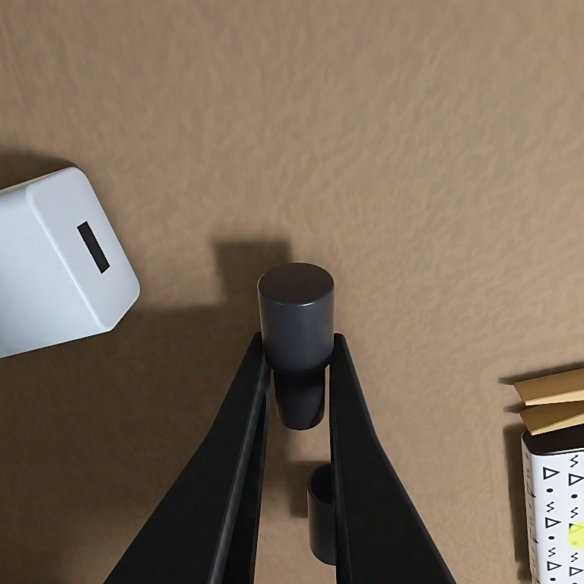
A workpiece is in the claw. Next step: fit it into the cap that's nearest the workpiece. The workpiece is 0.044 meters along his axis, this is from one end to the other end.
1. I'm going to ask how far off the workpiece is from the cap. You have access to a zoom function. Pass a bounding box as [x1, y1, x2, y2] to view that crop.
[110, 234, 460, 584]
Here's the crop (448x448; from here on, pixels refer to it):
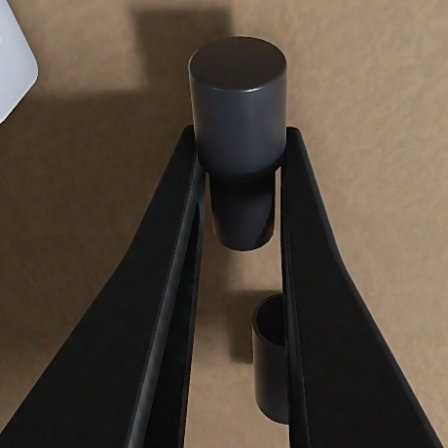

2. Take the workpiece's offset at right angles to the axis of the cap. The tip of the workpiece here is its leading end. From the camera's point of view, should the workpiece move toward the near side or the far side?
Toward the far side.

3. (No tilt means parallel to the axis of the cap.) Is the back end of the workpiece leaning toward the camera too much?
Yes

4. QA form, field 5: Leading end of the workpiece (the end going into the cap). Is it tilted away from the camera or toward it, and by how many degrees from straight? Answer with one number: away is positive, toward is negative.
8°

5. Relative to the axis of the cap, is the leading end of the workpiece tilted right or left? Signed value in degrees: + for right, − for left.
-1
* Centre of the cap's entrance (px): [286, 319]
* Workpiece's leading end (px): [243, 225]
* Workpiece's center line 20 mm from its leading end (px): [241, 158]
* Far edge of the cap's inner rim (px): [285, 295]
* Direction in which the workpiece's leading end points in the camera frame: [0.04, 0.82, 0.57]
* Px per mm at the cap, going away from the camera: 3.3
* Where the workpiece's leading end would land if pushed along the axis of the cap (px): [248, 334]
